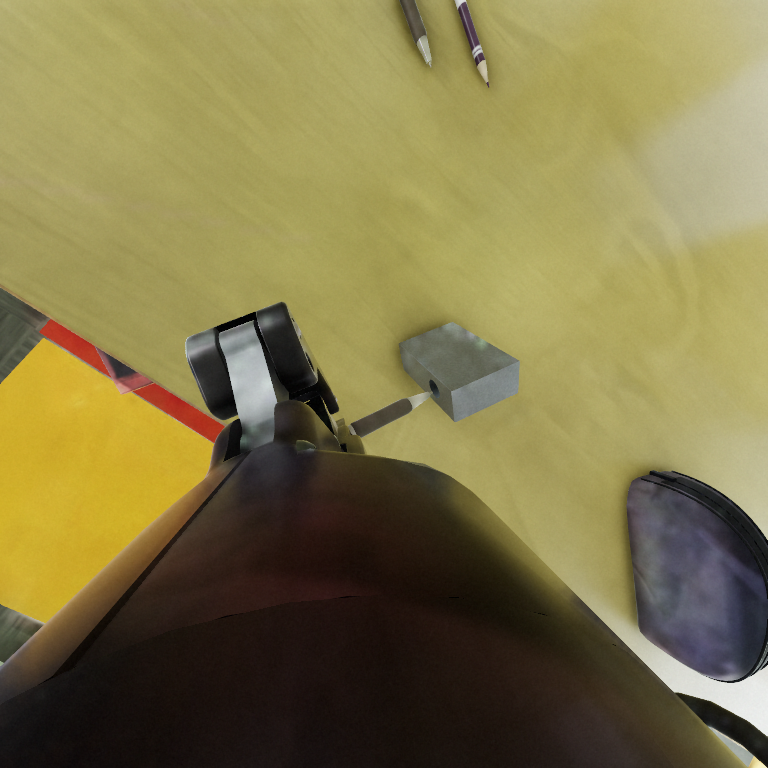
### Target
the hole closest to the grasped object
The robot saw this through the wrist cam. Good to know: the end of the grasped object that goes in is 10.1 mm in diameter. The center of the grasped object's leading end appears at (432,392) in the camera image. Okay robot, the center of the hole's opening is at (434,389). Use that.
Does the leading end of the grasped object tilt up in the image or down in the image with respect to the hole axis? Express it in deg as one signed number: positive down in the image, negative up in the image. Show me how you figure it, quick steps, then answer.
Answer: Leading end at (432,392)
50 mm back along its center line: (364,426)
If it were straight, that would be at (360,424)
The difference has a component of 3.6 px down in the image
At about 1.69 px/mm, that's 3.6 / 1.69 = 2.1 mm
Its rear end leans asin(2.1 / 50) = 2° that way, so its leading end points up in the image
Answer: -2
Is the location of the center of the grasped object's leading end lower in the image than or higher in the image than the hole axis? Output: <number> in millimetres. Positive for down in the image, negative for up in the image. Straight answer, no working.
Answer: 1.5
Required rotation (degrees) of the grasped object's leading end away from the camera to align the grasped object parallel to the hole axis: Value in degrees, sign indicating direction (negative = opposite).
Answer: -9
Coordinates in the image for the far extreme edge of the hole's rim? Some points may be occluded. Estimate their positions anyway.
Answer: (431,390)
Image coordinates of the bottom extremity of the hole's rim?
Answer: (438,398)
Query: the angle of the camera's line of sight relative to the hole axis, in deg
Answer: 70
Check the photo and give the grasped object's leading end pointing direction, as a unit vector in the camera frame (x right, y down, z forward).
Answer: [0.85, -0.39, 0.35]
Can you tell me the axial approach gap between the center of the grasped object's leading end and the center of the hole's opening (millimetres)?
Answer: 4.7
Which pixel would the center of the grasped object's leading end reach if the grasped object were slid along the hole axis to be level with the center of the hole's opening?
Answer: (438,389)
